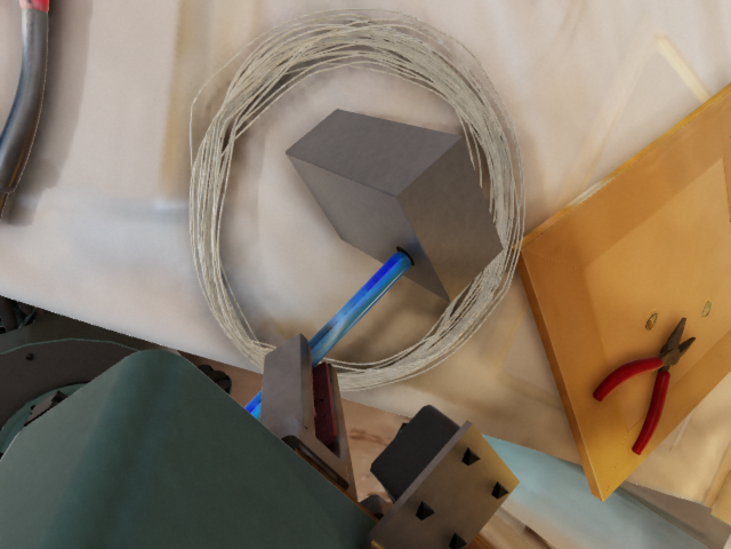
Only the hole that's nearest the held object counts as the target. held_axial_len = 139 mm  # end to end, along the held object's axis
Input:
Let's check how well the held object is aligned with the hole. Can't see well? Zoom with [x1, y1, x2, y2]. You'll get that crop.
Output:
[350, 210, 470, 330]
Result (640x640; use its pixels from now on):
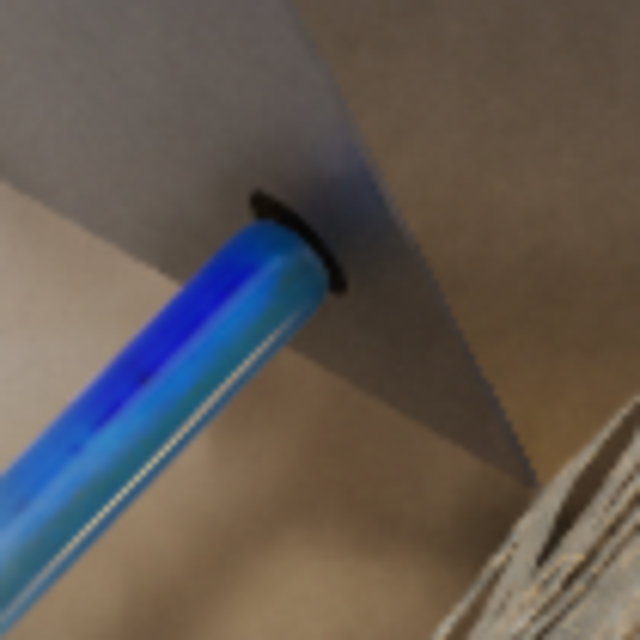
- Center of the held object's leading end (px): (300, 247)
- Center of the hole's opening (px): (298, 244)
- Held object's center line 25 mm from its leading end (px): (85, 467)
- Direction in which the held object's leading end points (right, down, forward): [0.69, -0.69, 0.22]
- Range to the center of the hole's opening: 22.2 cm
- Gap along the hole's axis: 1 mm
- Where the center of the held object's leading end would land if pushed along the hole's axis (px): (312, 236)
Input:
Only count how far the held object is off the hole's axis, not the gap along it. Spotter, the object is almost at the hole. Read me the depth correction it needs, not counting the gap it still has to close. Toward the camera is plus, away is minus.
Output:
-4 mm
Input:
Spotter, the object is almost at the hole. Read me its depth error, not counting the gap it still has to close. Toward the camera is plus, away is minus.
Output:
+4 mm
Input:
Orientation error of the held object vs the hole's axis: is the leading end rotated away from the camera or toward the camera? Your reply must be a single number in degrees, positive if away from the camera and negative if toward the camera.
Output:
0
